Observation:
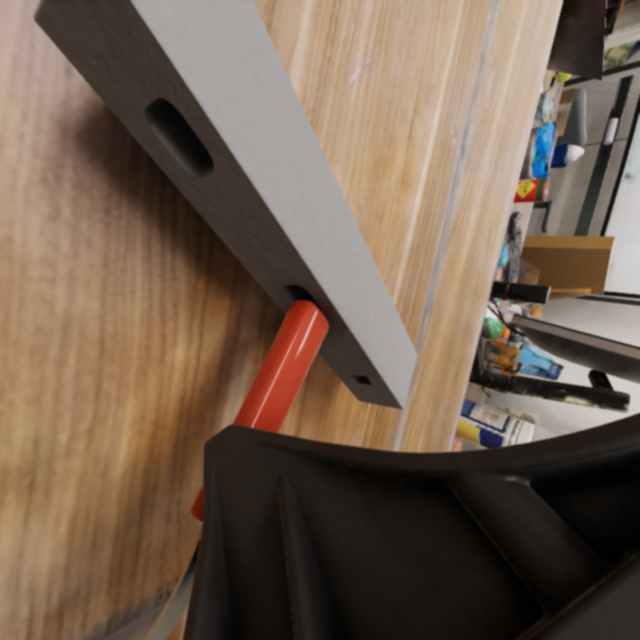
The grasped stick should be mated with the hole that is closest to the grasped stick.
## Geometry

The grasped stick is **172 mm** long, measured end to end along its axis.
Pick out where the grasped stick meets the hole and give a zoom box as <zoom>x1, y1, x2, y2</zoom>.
<zoom>200, 250, 410, 460</zoom>
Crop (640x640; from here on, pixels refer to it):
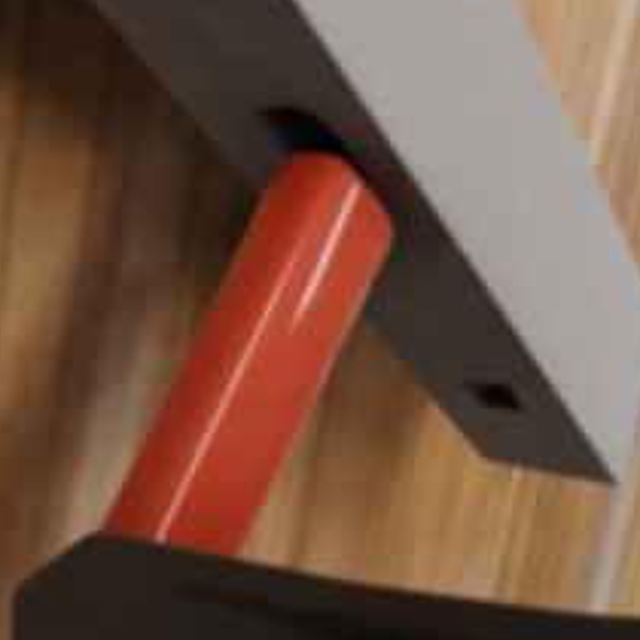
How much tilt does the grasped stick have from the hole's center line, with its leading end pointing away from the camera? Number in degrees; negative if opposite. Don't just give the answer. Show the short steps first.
Leading end at (345, 185)
50 mm back along its center line: (189, 499)
If it were straight, that would be at (191, 500)
The difference has a component of 0.1 px closer to the camera
At about 1.42 px/mm, that's 0.1 / 1.42 = 0.1 mm
Its back end leans asin(0.1 / 50) = 0° that way
Final answer: 0
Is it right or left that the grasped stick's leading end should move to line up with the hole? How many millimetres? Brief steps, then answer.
Leading end at (345, 185), hole at (311, 157)
Gap along the axis ≈ 0.5 mm
Pushed straight in, it lands at (346, 183)
Its miss has a component of 42.5 px right
Scale that way ≈ 6.74 px/mm
Offset = 42.5 / 6.74 = 6.3 mm
Final answer: Left, 6.3 mm
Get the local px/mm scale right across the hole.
6.8
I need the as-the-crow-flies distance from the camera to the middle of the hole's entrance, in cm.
13.6 cm
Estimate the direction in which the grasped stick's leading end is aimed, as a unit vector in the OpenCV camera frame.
[0.37, -0.79, 0.49]
